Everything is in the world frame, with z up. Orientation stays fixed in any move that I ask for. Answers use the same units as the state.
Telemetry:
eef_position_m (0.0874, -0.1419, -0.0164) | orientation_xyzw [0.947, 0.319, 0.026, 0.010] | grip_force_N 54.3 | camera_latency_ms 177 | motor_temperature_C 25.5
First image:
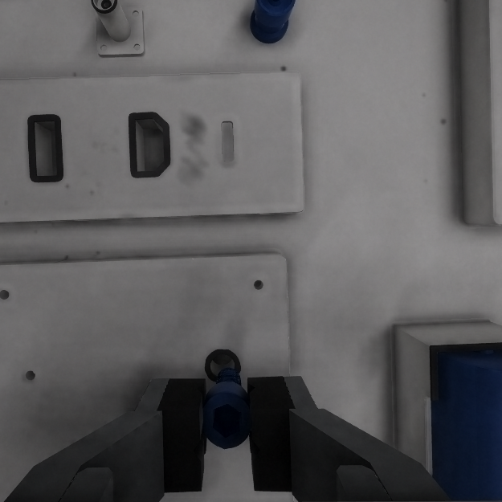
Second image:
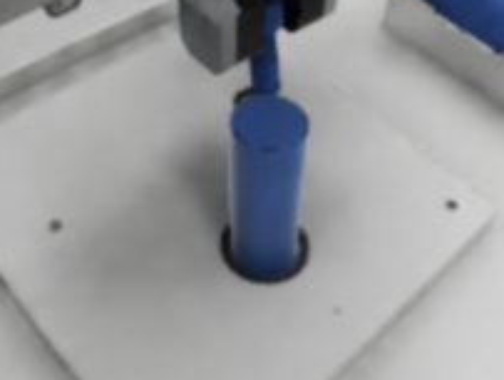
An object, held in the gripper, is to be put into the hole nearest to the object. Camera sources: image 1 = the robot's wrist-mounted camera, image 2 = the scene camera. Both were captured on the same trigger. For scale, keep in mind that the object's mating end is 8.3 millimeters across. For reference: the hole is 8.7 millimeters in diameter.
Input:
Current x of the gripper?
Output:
0.0874 m
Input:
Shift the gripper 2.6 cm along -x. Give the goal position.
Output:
(0.0614, -0.1419, -0.0164)
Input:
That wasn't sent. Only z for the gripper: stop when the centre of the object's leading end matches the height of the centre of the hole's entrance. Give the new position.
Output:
(0.0874, -0.1419, -0.0218)
